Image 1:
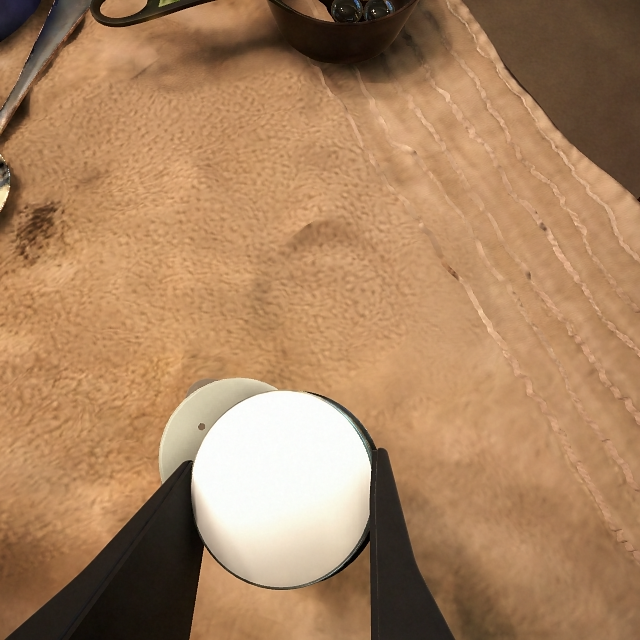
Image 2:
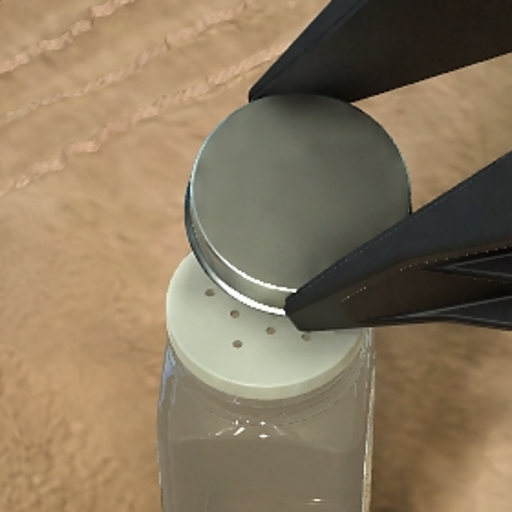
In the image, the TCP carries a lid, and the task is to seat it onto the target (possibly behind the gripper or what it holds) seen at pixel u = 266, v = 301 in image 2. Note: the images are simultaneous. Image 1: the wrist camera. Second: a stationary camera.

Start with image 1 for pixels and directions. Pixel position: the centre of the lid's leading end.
(290, 484)
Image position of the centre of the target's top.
(235, 452)
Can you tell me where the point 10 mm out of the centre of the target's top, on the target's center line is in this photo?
(232, 449)
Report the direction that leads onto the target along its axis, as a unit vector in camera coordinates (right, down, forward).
[-0.06, 0.29, 0.96]
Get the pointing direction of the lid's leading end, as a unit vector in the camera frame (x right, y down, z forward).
[0.18, 0.26, 0.95]
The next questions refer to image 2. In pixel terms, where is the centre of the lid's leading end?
(298, 212)
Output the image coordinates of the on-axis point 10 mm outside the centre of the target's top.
(265, 271)
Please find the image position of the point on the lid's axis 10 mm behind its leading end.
(301, 191)
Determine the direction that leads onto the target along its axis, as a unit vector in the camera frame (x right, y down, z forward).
[-0.03, 0.64, 0.76]
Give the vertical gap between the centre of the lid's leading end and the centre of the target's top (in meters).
0.0089 m
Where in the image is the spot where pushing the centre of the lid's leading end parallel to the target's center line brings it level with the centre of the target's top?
(298, 240)
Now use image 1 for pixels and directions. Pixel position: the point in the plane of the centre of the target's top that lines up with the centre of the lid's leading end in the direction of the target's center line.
(290, 484)
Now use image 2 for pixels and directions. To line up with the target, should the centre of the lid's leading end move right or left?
Left
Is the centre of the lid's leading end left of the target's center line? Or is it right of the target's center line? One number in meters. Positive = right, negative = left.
0.0065
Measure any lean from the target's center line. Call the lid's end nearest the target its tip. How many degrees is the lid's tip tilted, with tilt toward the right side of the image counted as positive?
-2.9°
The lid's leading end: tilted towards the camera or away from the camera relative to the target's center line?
Away
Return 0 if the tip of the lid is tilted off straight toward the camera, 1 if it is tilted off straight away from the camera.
1
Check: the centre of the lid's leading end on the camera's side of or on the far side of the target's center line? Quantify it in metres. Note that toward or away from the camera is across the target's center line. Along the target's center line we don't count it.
Far side, 0.0144 m
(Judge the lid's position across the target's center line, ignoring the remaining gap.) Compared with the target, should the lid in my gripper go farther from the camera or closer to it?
It should go closer to the camera.
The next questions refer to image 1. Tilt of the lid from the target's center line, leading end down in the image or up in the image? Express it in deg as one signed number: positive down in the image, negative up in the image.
-1.8
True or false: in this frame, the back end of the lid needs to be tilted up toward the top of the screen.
True
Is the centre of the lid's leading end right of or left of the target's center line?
Right
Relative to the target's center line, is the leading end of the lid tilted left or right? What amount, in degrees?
Right, 13.4°
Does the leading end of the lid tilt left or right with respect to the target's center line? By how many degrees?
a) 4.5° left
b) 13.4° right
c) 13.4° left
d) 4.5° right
b
